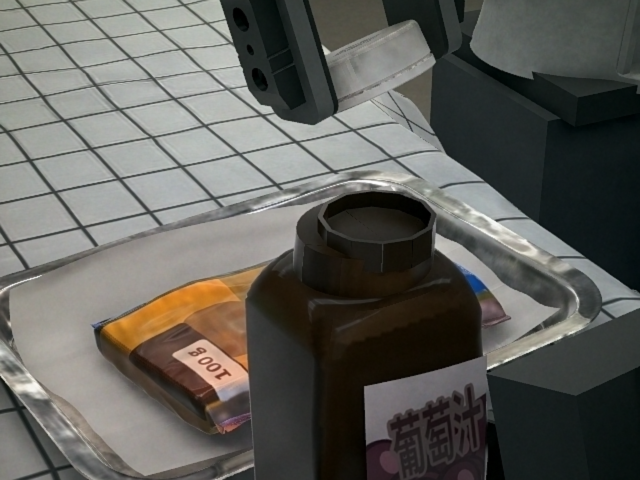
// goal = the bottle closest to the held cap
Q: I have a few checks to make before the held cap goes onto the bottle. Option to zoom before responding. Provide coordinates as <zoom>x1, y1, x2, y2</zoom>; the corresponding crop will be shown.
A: <zoom>240, 0, 540, 300</zoom>
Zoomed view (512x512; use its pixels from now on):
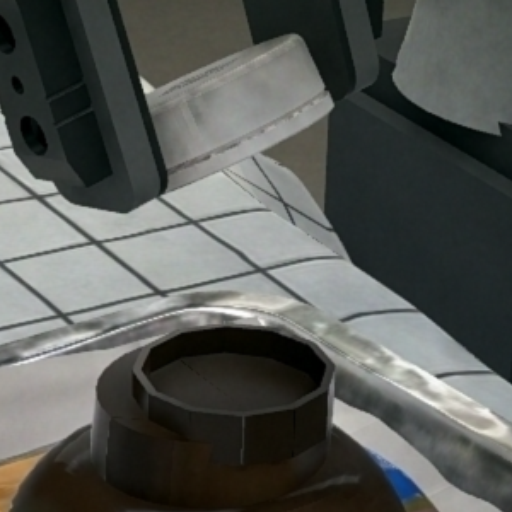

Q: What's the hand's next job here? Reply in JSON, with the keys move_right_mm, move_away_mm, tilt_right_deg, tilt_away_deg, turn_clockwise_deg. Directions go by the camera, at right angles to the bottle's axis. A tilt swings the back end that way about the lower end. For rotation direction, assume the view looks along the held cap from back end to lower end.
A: {"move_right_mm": 2.9, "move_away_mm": -4.6, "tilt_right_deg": 25, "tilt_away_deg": -16, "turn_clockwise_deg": 0}
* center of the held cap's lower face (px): [221, 156]
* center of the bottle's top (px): [234, 367]
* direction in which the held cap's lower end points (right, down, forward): [0.41, 0.89, 0.18]
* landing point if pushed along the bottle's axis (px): [217, 354]
